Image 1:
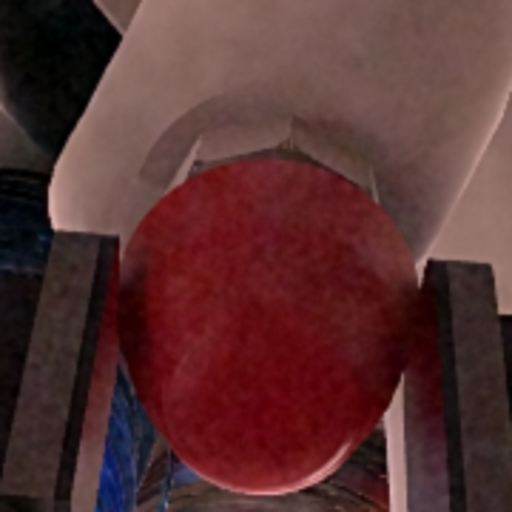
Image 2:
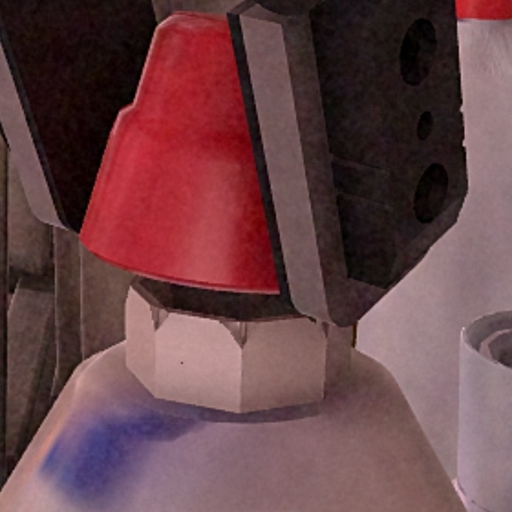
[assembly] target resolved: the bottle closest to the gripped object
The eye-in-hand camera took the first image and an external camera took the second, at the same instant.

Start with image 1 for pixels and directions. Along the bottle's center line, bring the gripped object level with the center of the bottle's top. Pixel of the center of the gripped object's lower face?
(268, 289)
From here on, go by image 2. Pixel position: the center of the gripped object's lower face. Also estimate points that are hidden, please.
(224, 256)
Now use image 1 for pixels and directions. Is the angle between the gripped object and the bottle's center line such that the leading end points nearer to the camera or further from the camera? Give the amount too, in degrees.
6.0° further
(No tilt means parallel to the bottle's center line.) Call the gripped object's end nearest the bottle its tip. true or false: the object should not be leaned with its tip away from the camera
true
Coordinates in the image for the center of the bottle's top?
(268, 259)
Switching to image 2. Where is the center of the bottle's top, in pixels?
(241, 284)
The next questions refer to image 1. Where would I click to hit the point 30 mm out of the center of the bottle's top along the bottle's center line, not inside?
(257, 386)
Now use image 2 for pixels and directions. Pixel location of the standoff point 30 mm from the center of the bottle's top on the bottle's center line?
(248, 42)
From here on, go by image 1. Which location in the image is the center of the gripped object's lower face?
(267, 306)
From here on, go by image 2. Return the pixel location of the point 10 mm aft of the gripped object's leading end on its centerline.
(232, 175)
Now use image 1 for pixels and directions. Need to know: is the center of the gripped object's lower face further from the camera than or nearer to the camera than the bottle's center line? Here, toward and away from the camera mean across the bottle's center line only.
Further
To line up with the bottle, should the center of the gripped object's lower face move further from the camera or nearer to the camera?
Nearer
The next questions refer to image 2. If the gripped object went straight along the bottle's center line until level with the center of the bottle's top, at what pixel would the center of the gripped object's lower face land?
(223, 291)
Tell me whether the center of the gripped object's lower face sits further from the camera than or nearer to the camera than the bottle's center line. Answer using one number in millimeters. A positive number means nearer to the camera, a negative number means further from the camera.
3.1
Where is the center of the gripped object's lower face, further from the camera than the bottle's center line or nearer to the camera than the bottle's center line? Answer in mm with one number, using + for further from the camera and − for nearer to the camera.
-3.1
